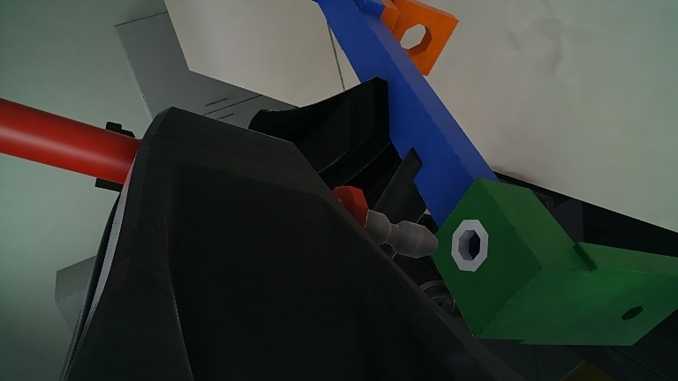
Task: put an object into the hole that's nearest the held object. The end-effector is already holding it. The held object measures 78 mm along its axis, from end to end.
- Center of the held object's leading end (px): (433, 245)
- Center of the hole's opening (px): (469, 245)
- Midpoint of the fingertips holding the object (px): (217, 173)
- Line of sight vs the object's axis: 50.5°
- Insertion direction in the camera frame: [0.87, 0.15, 0.46]
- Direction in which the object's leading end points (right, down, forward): [0.85, 0.26, 0.46]
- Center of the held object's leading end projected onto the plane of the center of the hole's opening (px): (501, 254)
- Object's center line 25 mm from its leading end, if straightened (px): (311, 230)
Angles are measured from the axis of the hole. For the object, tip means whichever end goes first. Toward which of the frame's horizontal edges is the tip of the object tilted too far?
Toward the bottom edge
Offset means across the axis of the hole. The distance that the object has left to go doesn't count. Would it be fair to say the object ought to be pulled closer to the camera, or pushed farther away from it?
pushed
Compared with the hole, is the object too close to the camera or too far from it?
Too close
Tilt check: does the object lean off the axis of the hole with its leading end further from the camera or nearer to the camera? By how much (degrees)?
0.6° further
